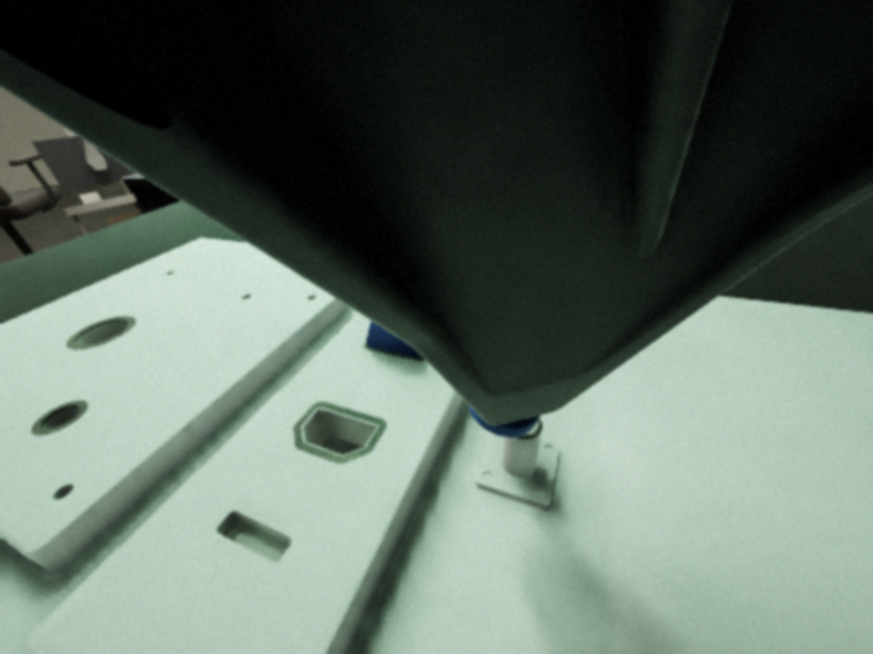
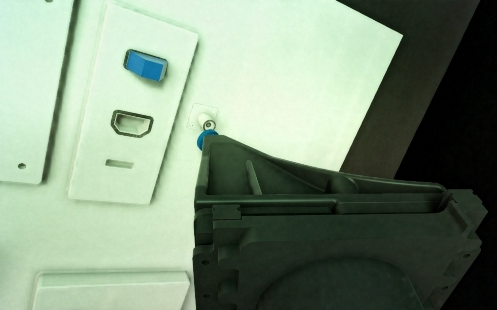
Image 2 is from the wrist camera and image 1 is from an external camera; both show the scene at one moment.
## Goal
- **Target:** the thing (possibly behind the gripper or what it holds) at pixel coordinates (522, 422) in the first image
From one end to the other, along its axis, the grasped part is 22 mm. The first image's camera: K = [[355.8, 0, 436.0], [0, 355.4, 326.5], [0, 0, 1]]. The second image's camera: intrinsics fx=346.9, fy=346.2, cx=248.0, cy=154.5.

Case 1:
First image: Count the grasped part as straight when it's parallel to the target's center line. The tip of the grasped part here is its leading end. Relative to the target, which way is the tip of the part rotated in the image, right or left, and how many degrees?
Left, 12 degrees

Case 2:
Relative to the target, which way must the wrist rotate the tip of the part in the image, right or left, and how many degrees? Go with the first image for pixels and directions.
Right, 12 degrees

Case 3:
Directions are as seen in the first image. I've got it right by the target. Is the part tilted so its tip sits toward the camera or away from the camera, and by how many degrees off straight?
Tip away from the camera, 6°

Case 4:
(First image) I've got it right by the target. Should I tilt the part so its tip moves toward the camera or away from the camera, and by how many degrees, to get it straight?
Tip toward the camera, 6°

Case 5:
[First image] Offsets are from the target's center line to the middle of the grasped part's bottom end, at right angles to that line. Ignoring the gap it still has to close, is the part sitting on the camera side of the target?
Yes

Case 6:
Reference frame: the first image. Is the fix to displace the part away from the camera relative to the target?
Yes
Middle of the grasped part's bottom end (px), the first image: (502, 404)
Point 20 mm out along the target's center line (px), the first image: (529, 352)
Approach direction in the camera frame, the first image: [0.08, 0.81, 0.58]
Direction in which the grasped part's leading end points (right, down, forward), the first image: [-0.11, 0.71, 0.69]
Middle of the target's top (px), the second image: (209, 126)
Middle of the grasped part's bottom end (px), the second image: (207, 139)
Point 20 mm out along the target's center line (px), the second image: (220, 138)
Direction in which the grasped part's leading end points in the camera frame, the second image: [-0.56, -0.51, 0.65]
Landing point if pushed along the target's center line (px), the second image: (202, 133)
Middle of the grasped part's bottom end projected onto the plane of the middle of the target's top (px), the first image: (501, 437)
